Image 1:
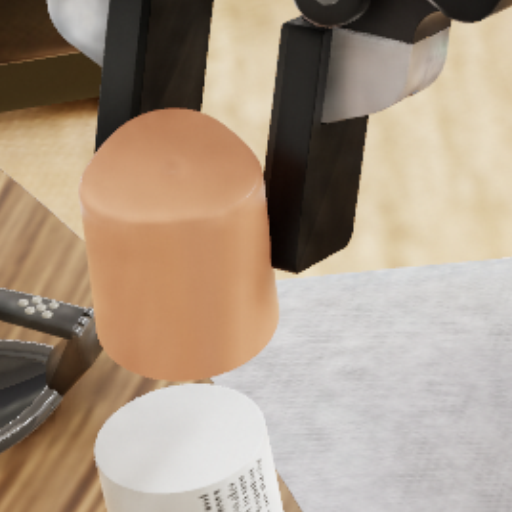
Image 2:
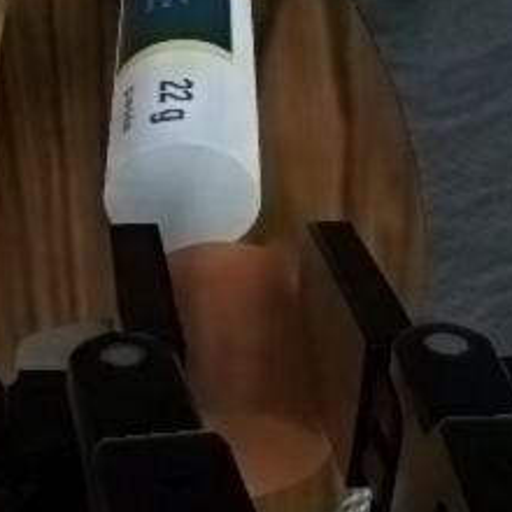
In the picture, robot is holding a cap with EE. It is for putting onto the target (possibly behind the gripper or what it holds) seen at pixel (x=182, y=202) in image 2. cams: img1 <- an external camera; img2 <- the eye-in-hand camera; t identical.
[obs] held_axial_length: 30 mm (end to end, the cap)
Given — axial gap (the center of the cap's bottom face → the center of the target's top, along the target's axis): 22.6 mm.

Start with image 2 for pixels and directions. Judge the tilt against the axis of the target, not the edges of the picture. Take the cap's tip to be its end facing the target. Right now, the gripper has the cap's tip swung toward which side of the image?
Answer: Left

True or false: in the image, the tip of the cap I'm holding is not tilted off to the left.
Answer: False

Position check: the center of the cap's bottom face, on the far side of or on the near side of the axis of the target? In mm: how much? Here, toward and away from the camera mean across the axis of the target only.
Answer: Near side, 1.1 mm

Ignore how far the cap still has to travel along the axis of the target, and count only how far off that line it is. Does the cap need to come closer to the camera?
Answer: No.

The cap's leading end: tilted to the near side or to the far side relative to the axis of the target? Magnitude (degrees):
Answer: Near side, 3°
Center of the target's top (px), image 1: [179, 437]
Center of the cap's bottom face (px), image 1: [187, 319]
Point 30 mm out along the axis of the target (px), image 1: [144, 280]
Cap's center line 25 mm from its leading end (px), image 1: [172, 191]
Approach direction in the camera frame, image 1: [0.17, 0.79, 0.59]
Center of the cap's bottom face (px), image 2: [212, 298]
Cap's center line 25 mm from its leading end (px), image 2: [228, 434]
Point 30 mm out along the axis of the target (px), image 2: [177, 338]
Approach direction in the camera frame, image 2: [0.13, -0.65, 0.75]
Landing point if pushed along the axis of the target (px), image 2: [213, 198]
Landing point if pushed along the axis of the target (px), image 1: [213, 437]

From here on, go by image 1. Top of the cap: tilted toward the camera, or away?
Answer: Toward

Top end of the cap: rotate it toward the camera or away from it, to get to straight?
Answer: Away

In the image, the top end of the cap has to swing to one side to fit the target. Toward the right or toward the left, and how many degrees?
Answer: Toward the left, 4°
